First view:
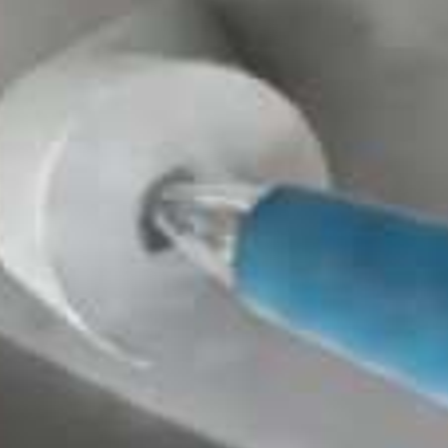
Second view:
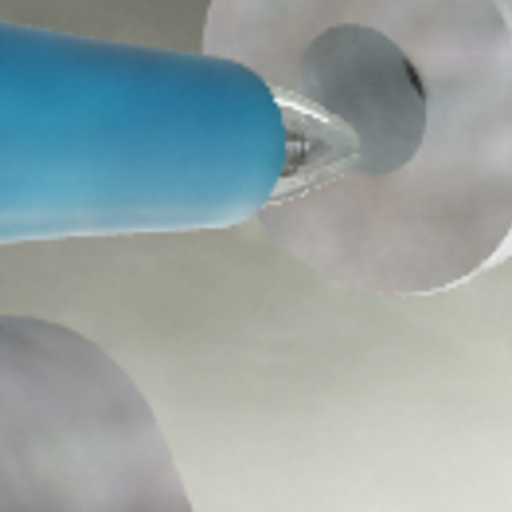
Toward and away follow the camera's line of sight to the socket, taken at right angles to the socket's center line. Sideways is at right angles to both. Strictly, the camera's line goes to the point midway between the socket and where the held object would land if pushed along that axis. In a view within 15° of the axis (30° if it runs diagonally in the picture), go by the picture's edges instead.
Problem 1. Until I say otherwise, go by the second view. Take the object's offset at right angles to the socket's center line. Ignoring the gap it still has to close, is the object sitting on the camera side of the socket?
No

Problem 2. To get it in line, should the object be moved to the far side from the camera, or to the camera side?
To the camera side, 1.9 mm.

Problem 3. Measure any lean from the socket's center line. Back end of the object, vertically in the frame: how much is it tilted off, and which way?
13°, up

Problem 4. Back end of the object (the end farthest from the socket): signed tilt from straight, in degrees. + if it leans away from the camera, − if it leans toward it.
-11°

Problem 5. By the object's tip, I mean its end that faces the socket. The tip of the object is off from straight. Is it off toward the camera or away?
away

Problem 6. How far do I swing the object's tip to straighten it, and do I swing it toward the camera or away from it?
11°, toward the camera

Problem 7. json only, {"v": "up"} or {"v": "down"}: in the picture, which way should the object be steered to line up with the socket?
{"v": "up"}
